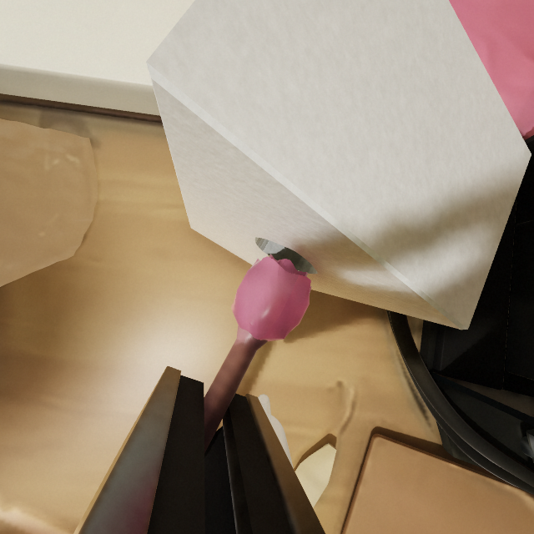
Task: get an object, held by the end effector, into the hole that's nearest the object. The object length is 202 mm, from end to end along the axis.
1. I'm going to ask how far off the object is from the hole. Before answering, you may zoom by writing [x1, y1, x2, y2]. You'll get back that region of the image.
[150, 200, 390, 440]
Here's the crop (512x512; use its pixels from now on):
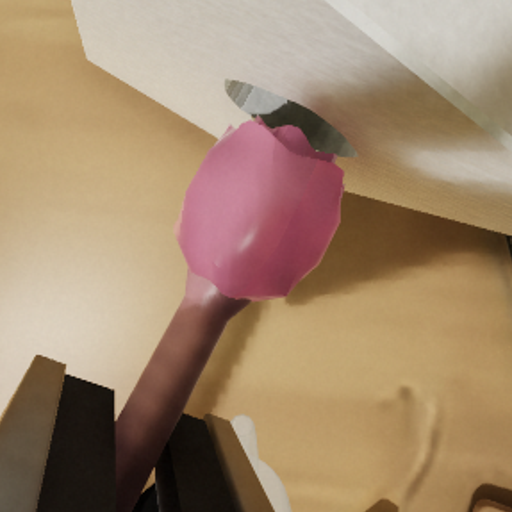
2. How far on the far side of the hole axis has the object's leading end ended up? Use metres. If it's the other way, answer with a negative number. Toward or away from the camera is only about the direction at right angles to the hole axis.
0.0003
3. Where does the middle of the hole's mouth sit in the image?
(287, 121)
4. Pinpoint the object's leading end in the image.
(296, 137)
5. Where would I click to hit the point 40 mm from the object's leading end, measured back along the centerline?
(153, 407)
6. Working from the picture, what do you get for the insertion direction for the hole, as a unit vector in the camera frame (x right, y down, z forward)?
[0.48, -0.87, 0.14]
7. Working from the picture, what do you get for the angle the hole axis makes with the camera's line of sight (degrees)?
77 degrees
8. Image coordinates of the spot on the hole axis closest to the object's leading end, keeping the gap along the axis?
(282, 129)
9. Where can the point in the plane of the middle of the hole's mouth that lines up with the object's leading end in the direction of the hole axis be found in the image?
(300, 129)
